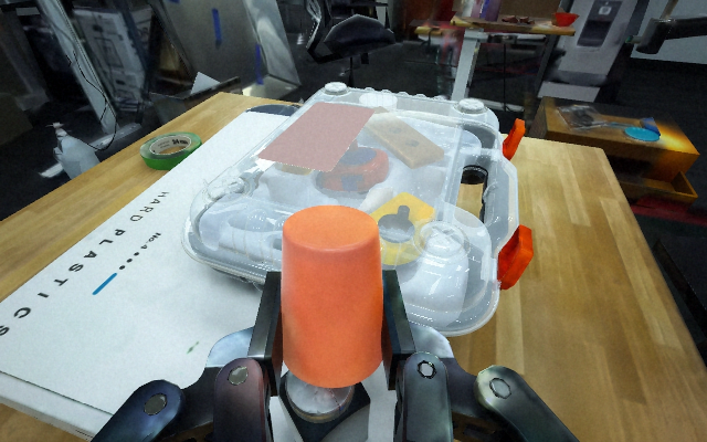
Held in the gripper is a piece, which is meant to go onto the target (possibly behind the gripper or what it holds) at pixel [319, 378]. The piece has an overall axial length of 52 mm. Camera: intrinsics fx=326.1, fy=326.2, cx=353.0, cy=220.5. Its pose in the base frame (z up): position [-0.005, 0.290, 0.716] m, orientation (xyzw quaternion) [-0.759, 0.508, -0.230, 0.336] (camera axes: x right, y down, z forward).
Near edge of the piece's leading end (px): (340, 389)
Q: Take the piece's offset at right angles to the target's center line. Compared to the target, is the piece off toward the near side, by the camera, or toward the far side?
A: Toward the far side, 1 mm.
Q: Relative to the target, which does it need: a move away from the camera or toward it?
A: toward
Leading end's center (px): (333, 341)
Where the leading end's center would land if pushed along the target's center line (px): (335, 373)
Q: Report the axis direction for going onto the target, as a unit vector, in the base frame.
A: [0.00, 0.00, -1.00]
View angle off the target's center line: 22.8°
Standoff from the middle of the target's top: 29 mm
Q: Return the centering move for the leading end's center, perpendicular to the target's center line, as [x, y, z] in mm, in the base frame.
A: [-4.7, 5.6, 0.0]
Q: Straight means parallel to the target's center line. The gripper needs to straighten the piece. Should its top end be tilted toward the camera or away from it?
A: toward
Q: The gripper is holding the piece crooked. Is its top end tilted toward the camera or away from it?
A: away
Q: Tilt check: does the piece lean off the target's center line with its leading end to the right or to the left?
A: Left
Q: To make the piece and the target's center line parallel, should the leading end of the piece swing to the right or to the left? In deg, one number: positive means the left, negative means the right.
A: -2.6
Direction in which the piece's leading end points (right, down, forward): [-0.01, 0.88, 0.47]
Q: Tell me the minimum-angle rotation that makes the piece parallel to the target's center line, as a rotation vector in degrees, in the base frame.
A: [5, -13, 0]
